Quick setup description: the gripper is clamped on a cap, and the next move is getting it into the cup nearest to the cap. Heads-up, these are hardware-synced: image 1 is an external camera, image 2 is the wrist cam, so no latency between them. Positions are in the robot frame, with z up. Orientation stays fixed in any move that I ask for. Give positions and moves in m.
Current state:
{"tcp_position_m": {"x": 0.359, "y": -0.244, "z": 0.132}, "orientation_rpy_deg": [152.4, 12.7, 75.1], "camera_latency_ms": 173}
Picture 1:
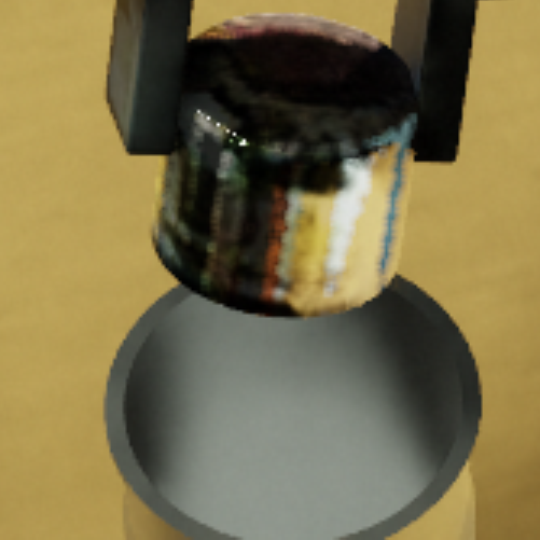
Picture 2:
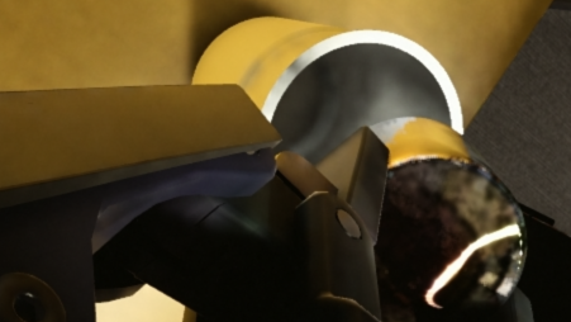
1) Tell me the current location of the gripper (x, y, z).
{"x": 0.359, "y": -0.244, "z": 0.132}
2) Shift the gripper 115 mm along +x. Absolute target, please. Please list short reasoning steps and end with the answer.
Now at {"x": 0.359, "y": -0.244, "z": 0.132}
Move by {"x": 0.115, "y": 0.000, "z": 0.000}
x: 0.359 + 0.115 = 0.474
y: -0.244 + 0.000 = -0.244
z: 0.132 + 0.000 = 0.132
Answer: {"x": 0.474, "y": -0.244, "z": 0.132}
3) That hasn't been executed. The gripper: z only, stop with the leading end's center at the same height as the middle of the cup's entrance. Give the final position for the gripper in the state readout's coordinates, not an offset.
{"x": 0.359, "y": -0.244, "z": 0.099}
